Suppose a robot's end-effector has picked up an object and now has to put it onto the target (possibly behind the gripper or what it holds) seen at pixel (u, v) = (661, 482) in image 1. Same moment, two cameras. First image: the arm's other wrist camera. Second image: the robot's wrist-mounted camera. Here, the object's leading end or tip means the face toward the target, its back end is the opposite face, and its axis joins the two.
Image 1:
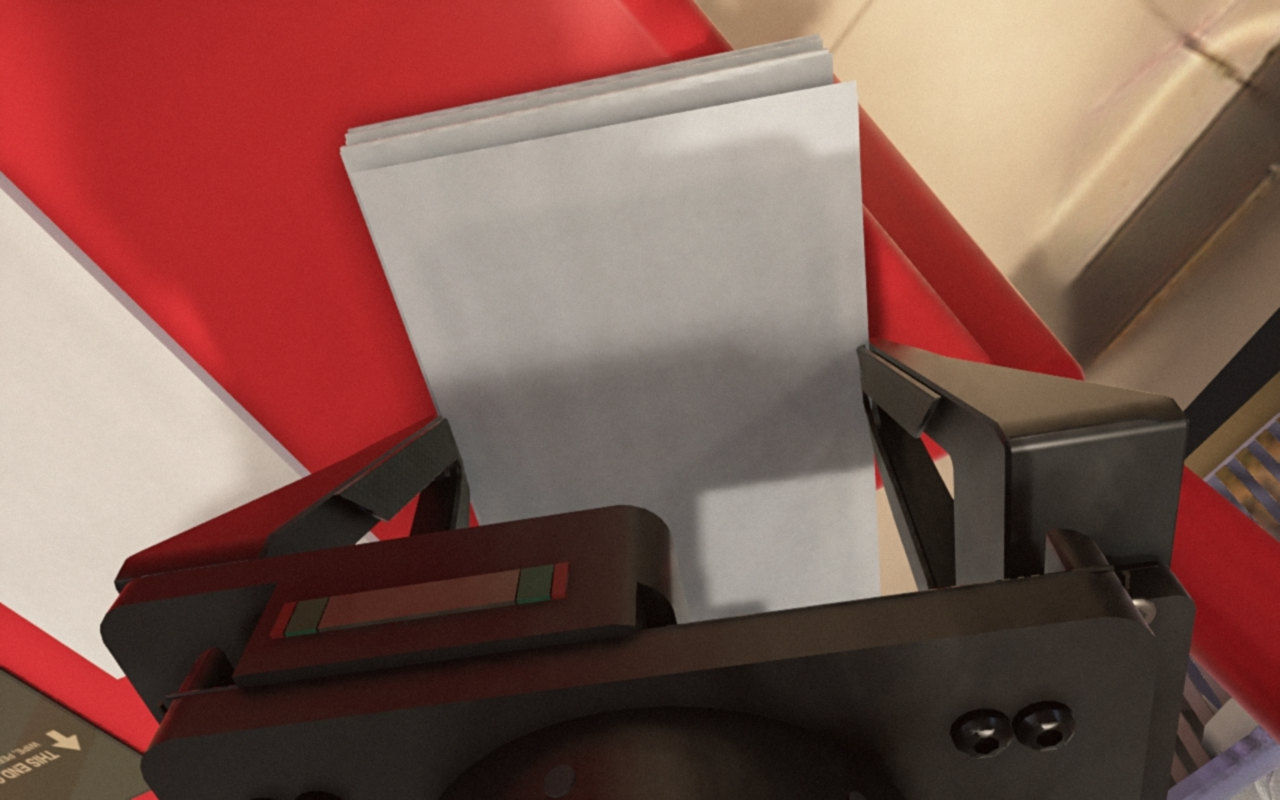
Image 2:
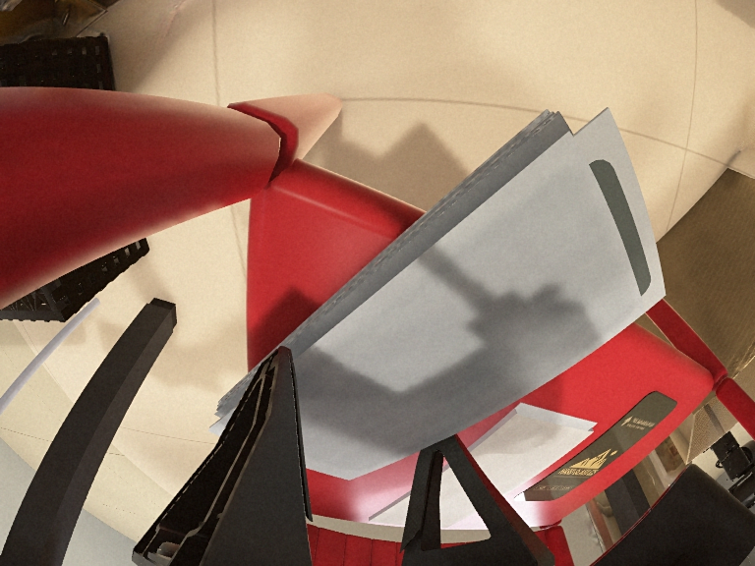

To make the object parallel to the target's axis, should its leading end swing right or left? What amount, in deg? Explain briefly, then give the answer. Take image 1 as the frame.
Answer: Leading end at (678, 527)
10 mm back along its center line: (680, 560)
If it were straight, that would be at (686, 561)
The difference has a component of 4.9 px left
At about 4.77 px/mm, that's 4.9 / 4.77 = 1.0 mm
Its back end leans asin(1.0 / 10) = 6° that way, so its leading end points right
Answer: left, 6°

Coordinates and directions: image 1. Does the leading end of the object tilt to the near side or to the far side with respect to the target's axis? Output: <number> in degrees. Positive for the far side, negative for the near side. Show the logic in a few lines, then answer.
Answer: If it were straight, the object would be seen about 45° from end-on
It's seen about 43° from end-on
Its back end leans 45 - 43 = 2° to the near side, so its leading end points to the far side
Answer: 2

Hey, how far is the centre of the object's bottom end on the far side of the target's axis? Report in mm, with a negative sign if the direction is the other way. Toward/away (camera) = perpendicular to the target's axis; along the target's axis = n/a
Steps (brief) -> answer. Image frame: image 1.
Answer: Image 1: leading end at (678, 527), target at (661, 482)
Image 2: leading end at (431, 380), target at (418, 373)
Let g be the gap along the axis, d the offset away from image 1's camera, and s the offset to the right in image 1
s ≈ 1.6 mm
In image 1 it looks 10.3 mm out along the axis: 0.67 g + 0.74 d = 10.3
In image 2 it looks 3.3 mm out along the axis: 0.74 g - 0.38 d - 0.56 s = 3.3
Solving: g = 8.7 mm, d = 6.0 mm
Answer: 6.0

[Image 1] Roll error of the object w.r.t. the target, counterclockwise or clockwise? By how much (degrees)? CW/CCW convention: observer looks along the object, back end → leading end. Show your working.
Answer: Across its leading end, its midline runs from (493, 552) to (870, 502)
Matched to the target, that would run from (493, 551) to (870, 502)
So it's rolled about 0°
Answer: 0°

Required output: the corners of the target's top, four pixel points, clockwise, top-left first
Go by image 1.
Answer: (336, 152), (836, 51), (854, 679), (557, 739)

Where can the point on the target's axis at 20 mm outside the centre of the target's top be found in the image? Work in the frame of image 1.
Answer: (675, 547)

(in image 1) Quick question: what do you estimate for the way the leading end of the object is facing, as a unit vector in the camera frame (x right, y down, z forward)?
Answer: [-0.01, -0.57, 0.82]

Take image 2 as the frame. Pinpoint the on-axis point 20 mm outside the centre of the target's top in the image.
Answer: (426, 416)

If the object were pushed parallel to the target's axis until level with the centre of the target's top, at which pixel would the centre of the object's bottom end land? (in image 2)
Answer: (428, 362)

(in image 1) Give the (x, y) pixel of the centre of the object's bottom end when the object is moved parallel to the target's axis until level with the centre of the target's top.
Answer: (672, 500)

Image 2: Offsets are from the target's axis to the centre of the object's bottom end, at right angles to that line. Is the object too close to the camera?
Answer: Yes.

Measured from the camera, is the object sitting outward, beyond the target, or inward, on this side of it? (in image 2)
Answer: Inward
